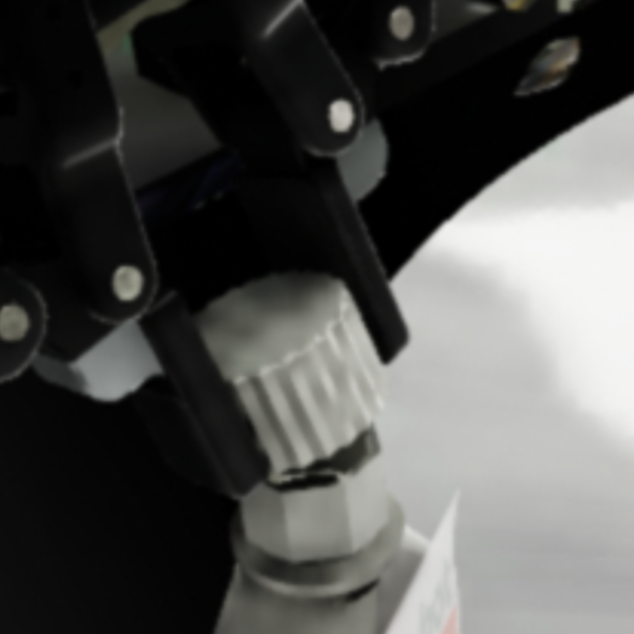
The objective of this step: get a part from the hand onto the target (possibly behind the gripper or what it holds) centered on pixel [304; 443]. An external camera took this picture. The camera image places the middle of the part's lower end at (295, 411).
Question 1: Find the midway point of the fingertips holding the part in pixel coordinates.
(294, 411)
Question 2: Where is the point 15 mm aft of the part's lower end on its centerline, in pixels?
(262, 341)
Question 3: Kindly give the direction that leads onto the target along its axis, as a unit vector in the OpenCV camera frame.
[0.19, 0.86, 0.48]
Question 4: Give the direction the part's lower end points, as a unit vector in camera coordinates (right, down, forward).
[0.43, 0.82, 0.39]
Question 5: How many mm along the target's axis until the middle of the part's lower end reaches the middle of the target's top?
10 mm
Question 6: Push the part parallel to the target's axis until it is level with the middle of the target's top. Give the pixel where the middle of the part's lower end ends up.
(302, 456)
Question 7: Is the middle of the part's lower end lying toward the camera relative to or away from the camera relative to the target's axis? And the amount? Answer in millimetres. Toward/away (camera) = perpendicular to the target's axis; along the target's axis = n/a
Toward, 4 mm
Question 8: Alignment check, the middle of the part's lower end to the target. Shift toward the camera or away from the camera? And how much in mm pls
Away, 4 mm
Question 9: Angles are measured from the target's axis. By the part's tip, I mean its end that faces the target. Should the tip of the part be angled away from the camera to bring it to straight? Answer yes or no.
yes
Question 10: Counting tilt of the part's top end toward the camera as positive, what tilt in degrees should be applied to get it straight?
2°
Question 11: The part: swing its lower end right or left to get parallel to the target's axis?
Left
